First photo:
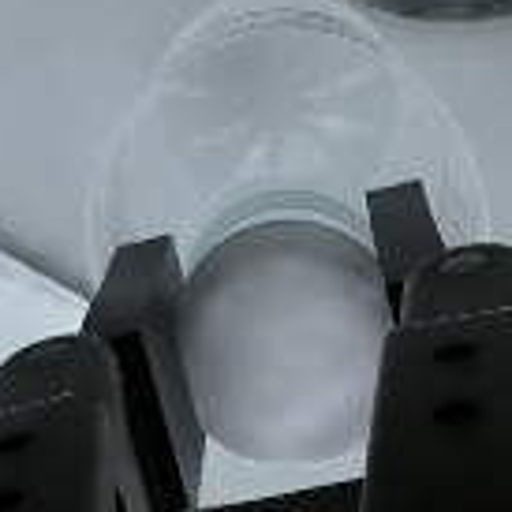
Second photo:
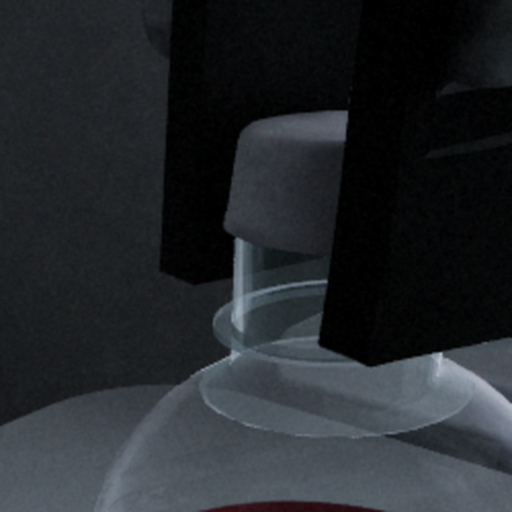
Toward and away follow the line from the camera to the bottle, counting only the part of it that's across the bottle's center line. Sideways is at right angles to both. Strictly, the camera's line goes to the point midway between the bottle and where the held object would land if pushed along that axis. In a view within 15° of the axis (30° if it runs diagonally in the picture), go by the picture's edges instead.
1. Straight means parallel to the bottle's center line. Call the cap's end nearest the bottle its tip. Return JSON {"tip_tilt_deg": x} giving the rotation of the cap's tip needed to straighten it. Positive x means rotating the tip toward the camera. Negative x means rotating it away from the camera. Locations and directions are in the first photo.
{"tip_tilt_deg": -6.2}

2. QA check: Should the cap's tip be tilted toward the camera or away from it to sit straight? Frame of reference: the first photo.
The tip should be tilted 6.2° away from the camera.
